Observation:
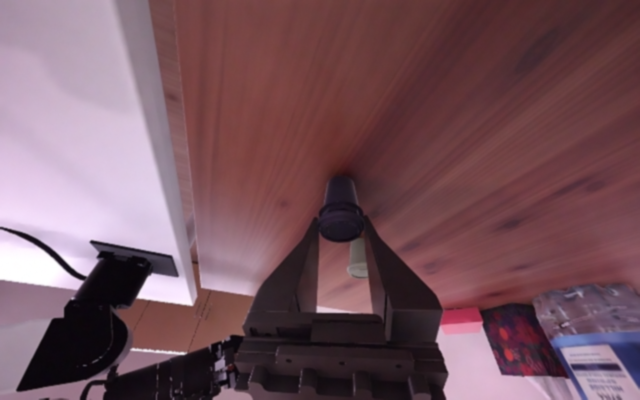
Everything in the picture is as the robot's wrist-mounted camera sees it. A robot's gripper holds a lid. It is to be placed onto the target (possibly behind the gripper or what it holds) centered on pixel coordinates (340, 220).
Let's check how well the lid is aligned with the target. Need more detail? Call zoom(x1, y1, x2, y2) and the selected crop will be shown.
zoom(290, 170, 390, 270)
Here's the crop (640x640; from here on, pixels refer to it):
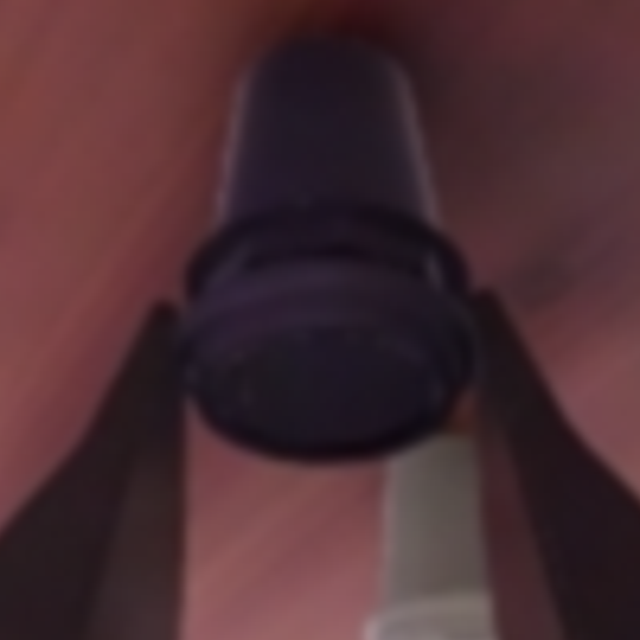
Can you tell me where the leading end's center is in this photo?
[323, 349]
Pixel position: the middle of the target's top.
[325, 320]
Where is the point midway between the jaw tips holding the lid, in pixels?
[330, 335]
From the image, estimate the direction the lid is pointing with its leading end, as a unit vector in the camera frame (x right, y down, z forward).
[0.05, -0.76, 0.65]
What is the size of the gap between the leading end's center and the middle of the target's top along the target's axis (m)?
0.006
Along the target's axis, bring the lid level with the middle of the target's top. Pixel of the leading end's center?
[322, 309]
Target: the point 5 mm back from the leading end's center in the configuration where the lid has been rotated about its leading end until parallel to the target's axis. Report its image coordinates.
[324, 385]
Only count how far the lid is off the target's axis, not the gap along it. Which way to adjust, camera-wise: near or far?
Far.
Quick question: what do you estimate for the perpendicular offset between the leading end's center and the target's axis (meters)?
0.002
